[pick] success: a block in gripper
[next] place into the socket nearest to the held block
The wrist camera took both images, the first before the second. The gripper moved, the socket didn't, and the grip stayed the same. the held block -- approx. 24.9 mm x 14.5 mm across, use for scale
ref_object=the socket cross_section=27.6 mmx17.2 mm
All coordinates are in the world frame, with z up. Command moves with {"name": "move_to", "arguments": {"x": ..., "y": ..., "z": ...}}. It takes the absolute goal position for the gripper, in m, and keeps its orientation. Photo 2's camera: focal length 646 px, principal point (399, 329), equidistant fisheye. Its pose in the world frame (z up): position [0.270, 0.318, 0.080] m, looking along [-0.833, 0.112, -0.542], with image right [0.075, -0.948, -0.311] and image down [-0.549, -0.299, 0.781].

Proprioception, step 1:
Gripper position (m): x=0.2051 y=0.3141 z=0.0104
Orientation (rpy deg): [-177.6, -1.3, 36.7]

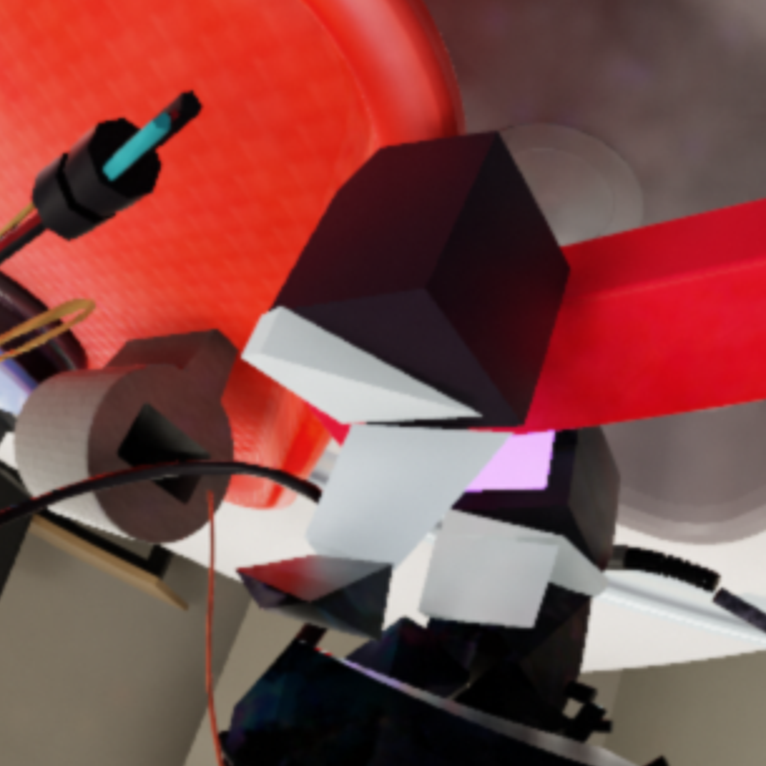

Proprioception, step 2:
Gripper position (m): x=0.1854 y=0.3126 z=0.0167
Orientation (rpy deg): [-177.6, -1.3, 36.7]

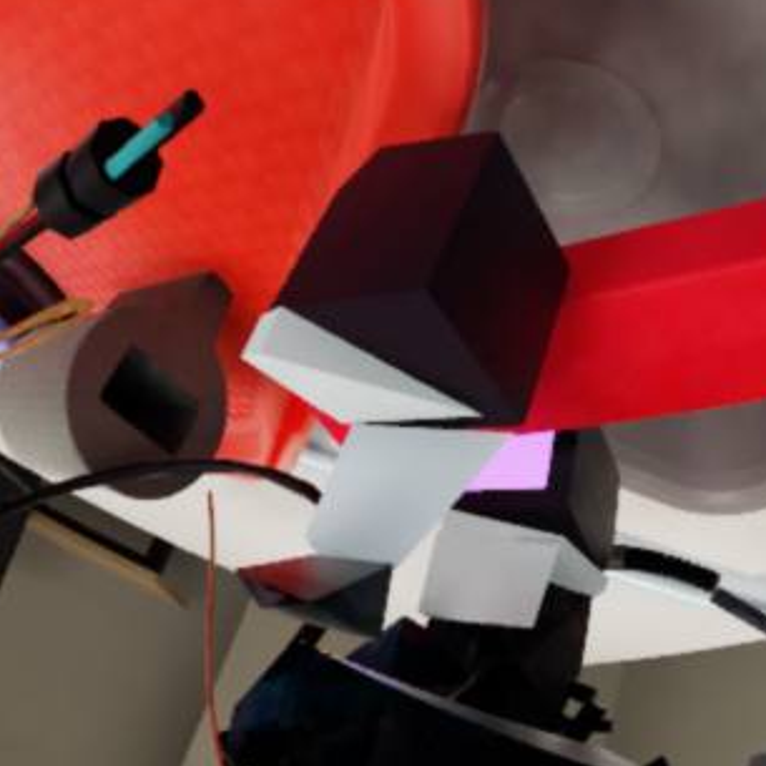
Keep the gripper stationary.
{"name": "move_to", "arguments": {"x": 0.1854, "y": 0.3126, "z": 0.0167}}

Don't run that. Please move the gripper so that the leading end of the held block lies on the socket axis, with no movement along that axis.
{"name": "move_to", "arguments": {"x": 0.1837, "y": 0.3113, "z": 0.0190}}

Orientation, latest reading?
[-177.6, -1.3, 36.7]
